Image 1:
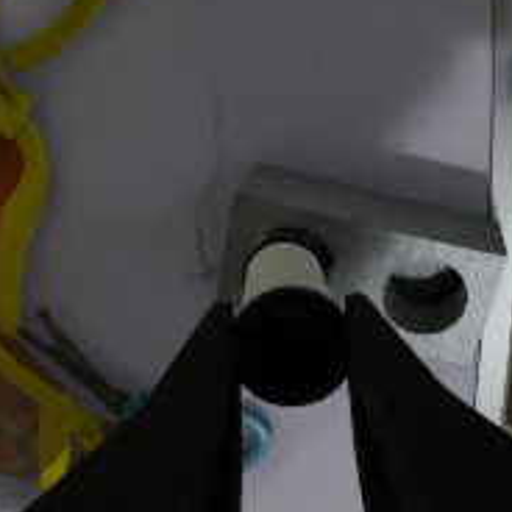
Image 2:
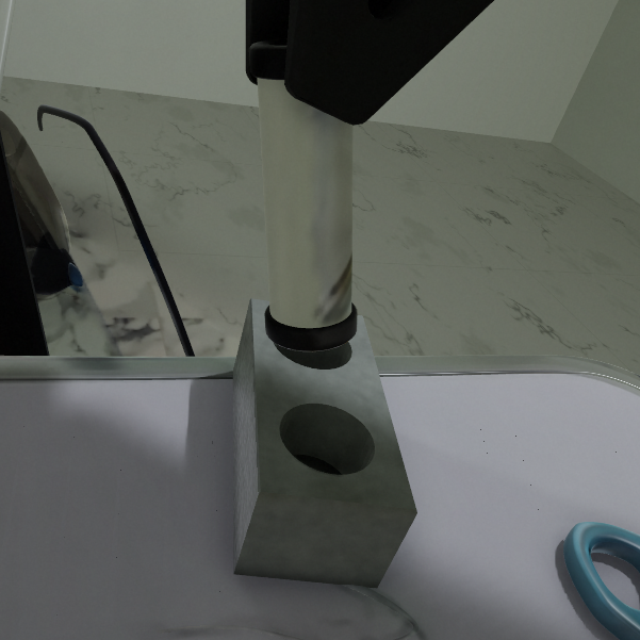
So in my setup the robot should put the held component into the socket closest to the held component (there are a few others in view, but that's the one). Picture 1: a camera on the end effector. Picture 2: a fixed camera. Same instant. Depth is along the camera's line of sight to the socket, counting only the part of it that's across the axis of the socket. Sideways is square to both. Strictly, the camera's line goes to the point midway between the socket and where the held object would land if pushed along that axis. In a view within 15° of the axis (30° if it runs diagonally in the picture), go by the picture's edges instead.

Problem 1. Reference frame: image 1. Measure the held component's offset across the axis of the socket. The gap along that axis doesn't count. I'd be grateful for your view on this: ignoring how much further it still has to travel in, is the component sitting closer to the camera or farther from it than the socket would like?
closer
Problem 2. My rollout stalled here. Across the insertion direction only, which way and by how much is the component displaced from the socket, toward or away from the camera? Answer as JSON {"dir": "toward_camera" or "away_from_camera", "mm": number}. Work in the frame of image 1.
{"dir": "toward_camera", "mm": 11}
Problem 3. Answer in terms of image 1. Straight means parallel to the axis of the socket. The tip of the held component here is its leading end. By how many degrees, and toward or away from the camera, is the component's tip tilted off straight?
16 degrees, away from the camera.
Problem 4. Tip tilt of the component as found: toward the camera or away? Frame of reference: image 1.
As found, the tip is tilted 16° away from the camera.
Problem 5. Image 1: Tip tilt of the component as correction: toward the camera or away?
As correction, the tip should be tilted 16° toward the camera.
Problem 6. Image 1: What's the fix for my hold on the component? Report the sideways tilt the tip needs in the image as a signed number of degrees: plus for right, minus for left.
5°
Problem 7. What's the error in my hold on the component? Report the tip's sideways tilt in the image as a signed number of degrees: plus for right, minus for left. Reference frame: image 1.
-5°
